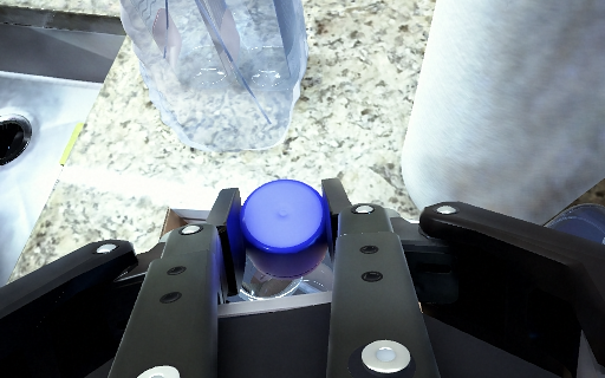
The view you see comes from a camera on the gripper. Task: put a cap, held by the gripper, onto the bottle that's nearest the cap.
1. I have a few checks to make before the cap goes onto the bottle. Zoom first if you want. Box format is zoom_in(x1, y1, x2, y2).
zoom_in(190, 140, 380, 330)
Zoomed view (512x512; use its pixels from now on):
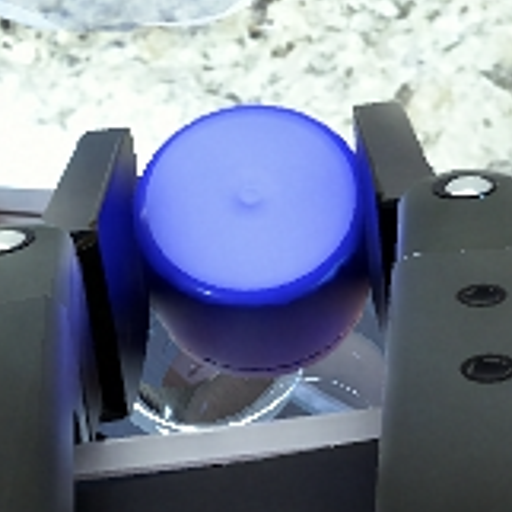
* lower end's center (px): [261, 279]
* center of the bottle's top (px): [177, 305]
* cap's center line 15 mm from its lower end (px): [254, 223]
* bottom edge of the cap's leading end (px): [258, 382]
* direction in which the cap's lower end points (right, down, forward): [0.03, 0.57, 0.82]
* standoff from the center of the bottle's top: 5 mm
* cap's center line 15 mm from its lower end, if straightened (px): [243, 245]
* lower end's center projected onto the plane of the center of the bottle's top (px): [267, 289]

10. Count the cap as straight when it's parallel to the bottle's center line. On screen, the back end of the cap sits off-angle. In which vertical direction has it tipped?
Up

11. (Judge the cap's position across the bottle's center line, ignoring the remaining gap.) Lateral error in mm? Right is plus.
13 mm

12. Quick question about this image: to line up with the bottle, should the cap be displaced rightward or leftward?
It should be displaced leftward.

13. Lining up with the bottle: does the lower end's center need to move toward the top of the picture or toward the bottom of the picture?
down

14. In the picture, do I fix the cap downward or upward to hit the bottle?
Fix it downward in the picture.

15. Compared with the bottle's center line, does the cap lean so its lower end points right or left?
left
